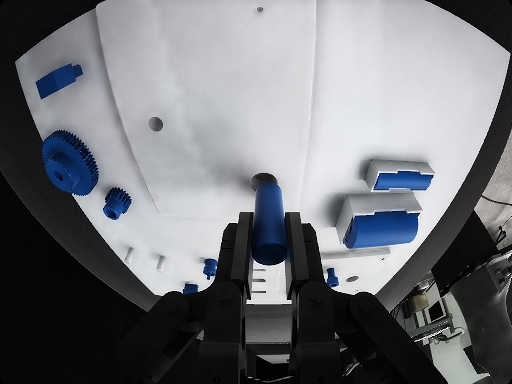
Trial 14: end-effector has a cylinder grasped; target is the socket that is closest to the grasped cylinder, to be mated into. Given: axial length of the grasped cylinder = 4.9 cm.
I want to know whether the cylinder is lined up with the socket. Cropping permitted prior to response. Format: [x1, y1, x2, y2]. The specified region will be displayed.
[210, 150, 350, 290]
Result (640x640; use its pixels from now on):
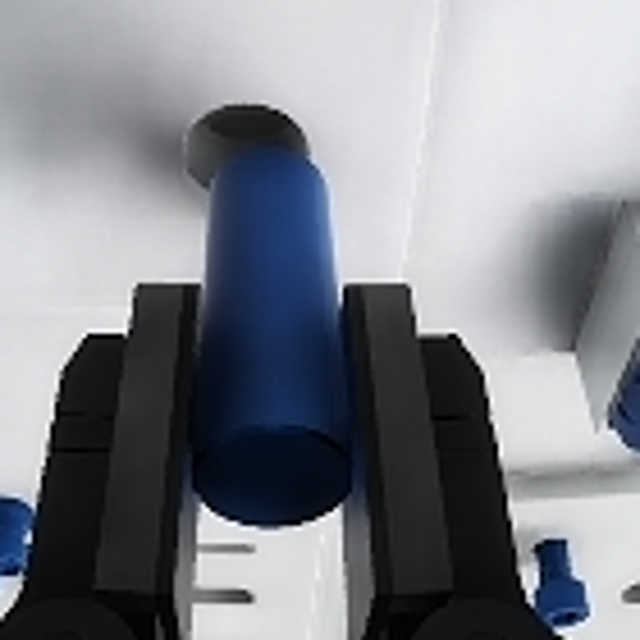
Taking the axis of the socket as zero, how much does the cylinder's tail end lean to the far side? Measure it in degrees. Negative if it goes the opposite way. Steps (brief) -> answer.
If it were straight, the cylinder would be seen about 42° from end-on
It's seen about 34° from end-on
Its tail end leans 42 - 34 = 8° to the near side, so its leading end points to the far side
Answer: -8
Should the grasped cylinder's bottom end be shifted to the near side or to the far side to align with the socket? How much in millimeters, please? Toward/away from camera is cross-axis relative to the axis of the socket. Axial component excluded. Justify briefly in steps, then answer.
Leading end at (268, 196), socket at (245, 154)
Gap along the axis ≈ 3.1 mm
Pushed straight in, it lands at (268, 180)
Its miss has a component of 26.4 px to the far side
Scale that way ≈ 5.59 px/mm
Offset = 26.4 / 5.59 = 4.7 mm
Answer: 4.7 mm to the near side
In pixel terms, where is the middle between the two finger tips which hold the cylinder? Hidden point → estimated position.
(271, 387)
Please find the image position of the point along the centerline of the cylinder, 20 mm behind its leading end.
(270, 291)
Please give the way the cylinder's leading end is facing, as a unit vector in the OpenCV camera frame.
[0.04, -0.56, 0.83]
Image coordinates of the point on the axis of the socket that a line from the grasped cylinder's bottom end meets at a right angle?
(245, 169)
